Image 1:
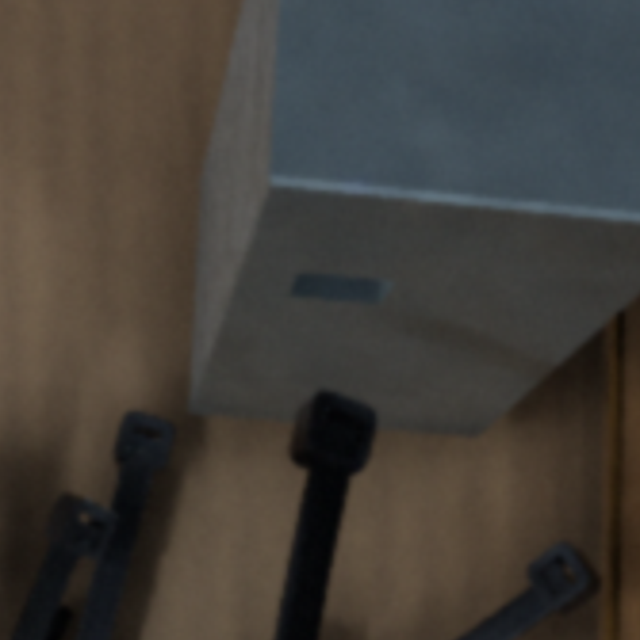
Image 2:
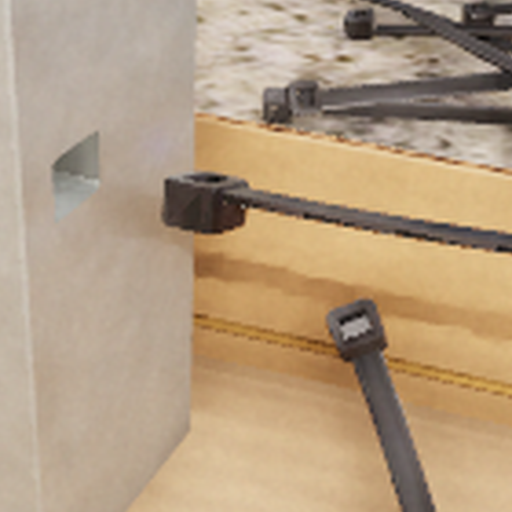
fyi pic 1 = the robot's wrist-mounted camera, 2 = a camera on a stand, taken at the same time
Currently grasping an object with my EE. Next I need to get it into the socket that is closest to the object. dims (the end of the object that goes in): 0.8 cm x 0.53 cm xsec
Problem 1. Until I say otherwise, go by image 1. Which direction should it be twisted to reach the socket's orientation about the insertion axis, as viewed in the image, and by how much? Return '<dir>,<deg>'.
counterclockwise,14

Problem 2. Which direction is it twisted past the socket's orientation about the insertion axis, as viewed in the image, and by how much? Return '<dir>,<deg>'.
clockwise,14

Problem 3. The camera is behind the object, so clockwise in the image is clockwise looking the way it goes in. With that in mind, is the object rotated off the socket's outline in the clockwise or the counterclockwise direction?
It's rotated off in the clockwise direction.

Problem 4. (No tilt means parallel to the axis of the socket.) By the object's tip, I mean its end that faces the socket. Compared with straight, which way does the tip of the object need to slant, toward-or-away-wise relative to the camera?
Toward the camera

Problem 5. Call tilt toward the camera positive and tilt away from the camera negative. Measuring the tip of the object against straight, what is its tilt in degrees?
-7°

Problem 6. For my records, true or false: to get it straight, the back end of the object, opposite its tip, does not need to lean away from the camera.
False
